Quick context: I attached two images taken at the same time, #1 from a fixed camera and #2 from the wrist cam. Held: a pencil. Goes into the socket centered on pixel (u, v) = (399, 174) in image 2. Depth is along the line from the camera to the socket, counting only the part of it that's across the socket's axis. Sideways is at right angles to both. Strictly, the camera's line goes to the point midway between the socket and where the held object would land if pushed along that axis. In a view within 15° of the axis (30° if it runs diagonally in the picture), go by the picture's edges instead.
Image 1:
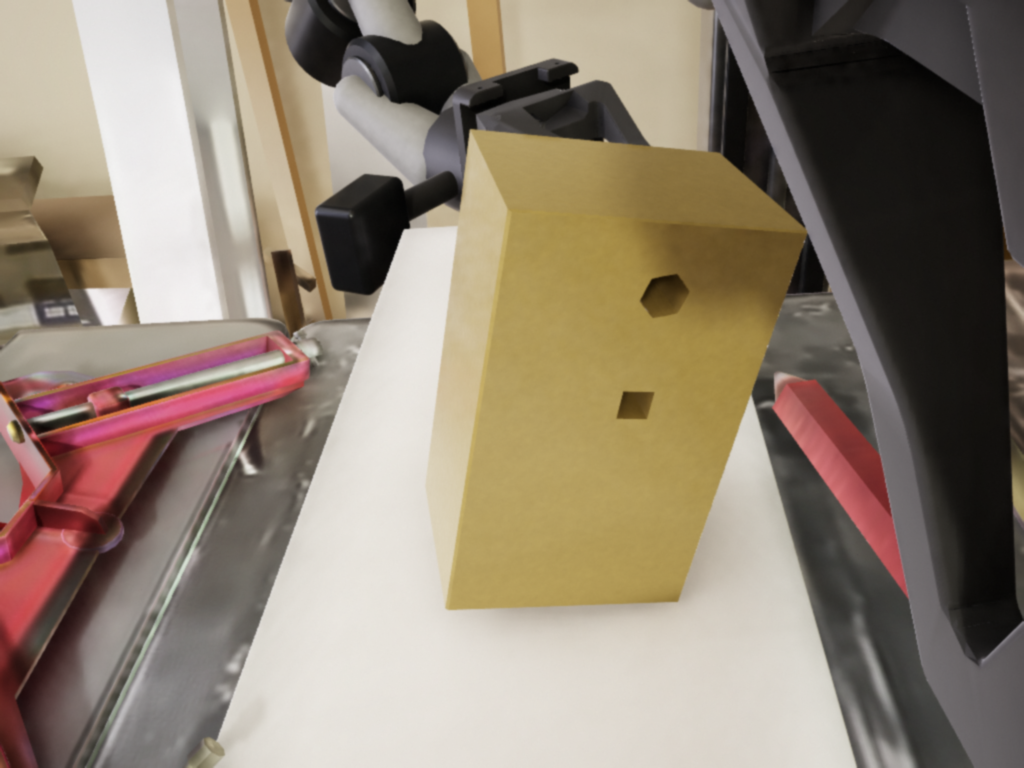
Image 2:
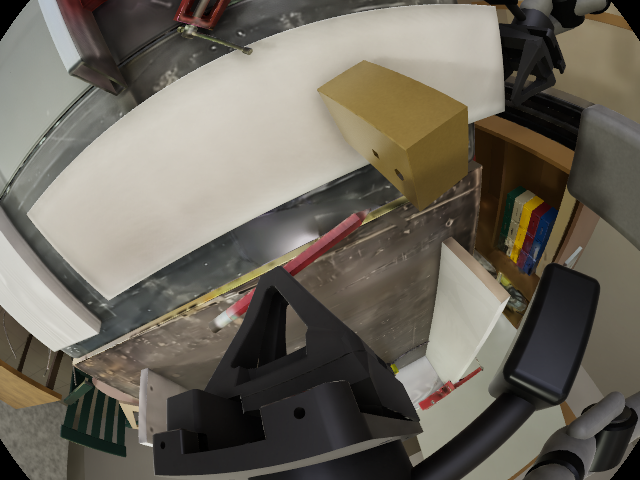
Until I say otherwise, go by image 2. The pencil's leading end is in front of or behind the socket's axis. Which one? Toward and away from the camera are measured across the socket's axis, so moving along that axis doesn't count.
Behind

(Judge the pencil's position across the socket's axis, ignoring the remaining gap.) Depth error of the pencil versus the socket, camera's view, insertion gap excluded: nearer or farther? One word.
farther

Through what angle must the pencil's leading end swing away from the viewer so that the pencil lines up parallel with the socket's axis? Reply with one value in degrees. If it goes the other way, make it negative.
-9
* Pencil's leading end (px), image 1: x=776, y=373
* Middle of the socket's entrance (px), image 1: x=664, y=296
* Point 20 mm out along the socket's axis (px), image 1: x=706, y=355
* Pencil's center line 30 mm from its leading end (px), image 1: x=858, y=478
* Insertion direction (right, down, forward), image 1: [-0.19, -0.55, 0.82]
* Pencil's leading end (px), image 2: x=371, y=208
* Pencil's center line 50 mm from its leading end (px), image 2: x=301, y=261
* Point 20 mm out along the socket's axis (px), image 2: x=370, y=196
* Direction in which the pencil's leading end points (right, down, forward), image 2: [0.80, -0.60, 0.03]
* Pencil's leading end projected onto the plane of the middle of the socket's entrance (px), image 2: x=401, y=185
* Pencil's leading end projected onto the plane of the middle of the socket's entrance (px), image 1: x=721, y=304
